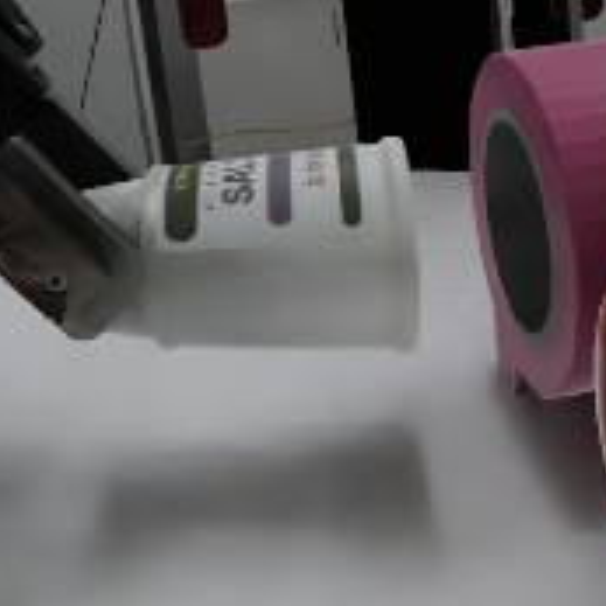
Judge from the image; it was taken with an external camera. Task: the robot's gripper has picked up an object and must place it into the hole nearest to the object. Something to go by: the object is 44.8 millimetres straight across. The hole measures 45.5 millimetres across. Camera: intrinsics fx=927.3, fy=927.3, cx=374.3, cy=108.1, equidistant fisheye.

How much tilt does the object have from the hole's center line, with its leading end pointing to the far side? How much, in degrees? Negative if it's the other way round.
-4.4
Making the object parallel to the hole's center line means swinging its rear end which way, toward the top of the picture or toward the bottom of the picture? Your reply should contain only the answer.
down
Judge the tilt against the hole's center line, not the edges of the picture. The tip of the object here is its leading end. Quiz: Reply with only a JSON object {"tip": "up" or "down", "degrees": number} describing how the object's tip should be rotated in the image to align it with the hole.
{"tip": "up", "degrees": 4.3}
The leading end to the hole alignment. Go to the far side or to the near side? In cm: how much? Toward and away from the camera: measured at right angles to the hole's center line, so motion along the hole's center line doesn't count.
Hard to tell from this view: somewhere between 0.20 cm to the near side and 1.00 cm to the far side. I'd look again from closer, or from another side.
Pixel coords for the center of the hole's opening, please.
(514, 227)
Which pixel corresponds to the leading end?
(409, 244)
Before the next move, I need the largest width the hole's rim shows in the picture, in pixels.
217 px
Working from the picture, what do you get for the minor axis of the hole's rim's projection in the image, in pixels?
57 px
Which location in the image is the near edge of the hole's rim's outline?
(546, 222)
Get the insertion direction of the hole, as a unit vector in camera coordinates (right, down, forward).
[0.98, -0.14, 0.13]
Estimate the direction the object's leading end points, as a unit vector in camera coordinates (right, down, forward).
[1.00, -0.07, 0.05]
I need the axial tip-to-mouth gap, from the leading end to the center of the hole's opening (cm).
2.27 cm
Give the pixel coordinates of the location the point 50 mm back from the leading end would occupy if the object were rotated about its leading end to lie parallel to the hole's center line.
(165, 280)
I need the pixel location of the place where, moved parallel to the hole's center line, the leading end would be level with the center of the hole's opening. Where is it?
(515, 227)
